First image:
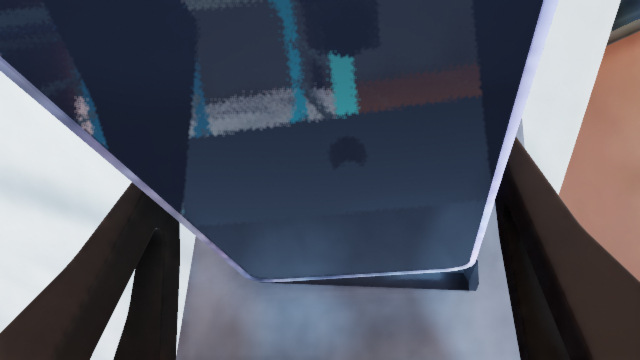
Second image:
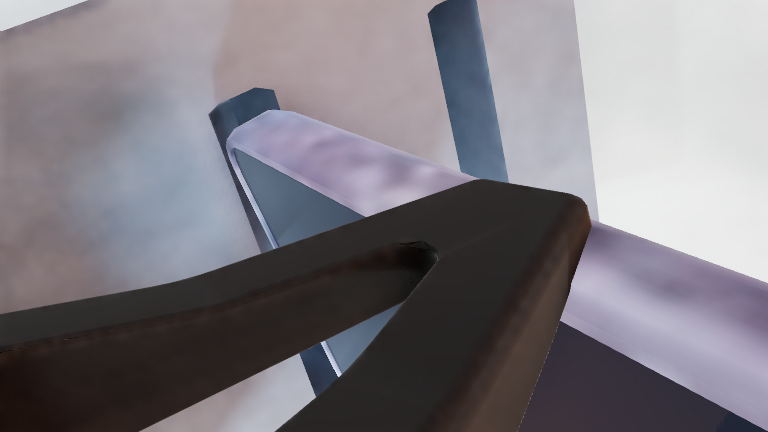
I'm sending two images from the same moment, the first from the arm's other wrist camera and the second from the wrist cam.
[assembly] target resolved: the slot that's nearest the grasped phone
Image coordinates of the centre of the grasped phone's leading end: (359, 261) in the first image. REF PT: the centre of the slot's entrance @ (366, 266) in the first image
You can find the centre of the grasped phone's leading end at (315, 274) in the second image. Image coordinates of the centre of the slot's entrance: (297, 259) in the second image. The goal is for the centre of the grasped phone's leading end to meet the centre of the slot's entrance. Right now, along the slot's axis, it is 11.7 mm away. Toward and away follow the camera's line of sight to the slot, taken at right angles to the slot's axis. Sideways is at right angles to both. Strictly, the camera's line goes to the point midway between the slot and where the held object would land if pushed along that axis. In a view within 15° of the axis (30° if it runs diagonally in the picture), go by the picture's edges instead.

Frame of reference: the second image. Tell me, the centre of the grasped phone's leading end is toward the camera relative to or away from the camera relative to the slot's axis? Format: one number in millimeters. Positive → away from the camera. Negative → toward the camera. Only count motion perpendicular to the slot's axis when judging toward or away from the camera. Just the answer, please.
-2.6
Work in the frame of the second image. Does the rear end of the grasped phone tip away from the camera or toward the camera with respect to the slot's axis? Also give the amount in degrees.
toward, 5 deg
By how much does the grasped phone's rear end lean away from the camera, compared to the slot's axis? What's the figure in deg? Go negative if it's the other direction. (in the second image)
-5
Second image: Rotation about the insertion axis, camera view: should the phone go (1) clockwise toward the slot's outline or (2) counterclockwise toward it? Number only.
1
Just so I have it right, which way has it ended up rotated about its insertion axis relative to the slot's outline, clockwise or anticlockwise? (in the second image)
Anticlockwise
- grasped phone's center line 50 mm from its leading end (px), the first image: (341, 214)
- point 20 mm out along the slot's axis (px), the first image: (364, 248)
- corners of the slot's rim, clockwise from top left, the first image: (260, 244), (477, 251), (479, 291), (256, 282)
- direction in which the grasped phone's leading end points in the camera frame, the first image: [0.15, 0.37, 0.92]
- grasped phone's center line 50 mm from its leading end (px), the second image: (458, 379)
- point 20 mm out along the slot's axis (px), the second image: (346, 291)
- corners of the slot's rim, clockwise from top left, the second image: (206, 109), (270, 80), (367, 374), (319, 407)
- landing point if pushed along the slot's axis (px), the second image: (288, 256)
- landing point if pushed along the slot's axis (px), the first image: (360, 271)
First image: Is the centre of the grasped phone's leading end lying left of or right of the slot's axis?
left
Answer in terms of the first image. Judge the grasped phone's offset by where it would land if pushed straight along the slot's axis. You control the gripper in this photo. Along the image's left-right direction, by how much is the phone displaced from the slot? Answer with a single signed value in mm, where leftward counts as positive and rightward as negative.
+2.2 mm
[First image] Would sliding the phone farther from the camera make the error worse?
No
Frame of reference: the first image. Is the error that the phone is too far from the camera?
No
